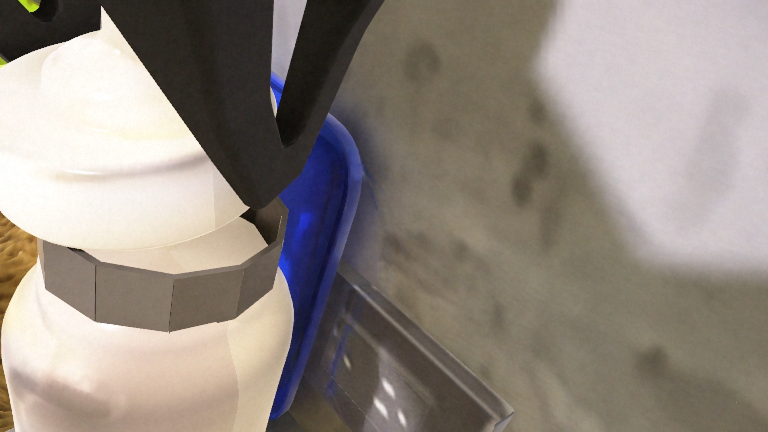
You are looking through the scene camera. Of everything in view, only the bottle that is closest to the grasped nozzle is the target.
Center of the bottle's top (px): (173, 201)
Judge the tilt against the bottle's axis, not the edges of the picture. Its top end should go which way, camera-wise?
Away from the camera.
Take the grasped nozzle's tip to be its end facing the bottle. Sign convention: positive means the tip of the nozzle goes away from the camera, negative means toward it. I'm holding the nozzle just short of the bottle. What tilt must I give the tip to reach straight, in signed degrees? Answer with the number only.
-8
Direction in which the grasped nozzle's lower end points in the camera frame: [-0.20, 0.75, 0.63]
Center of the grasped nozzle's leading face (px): (146, 161)
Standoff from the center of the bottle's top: 5.5 mm
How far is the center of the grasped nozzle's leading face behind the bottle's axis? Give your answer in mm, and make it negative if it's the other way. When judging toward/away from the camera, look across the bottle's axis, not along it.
6.4
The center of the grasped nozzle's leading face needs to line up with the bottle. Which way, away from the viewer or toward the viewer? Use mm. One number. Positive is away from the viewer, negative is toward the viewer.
-6.4
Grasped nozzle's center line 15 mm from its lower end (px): (139, 99)
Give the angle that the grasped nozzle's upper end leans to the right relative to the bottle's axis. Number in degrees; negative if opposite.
-7
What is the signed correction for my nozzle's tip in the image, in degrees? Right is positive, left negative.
-7°
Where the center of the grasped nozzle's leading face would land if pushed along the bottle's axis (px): (145, 183)
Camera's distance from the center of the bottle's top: 12.1 cm
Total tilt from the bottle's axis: 11°
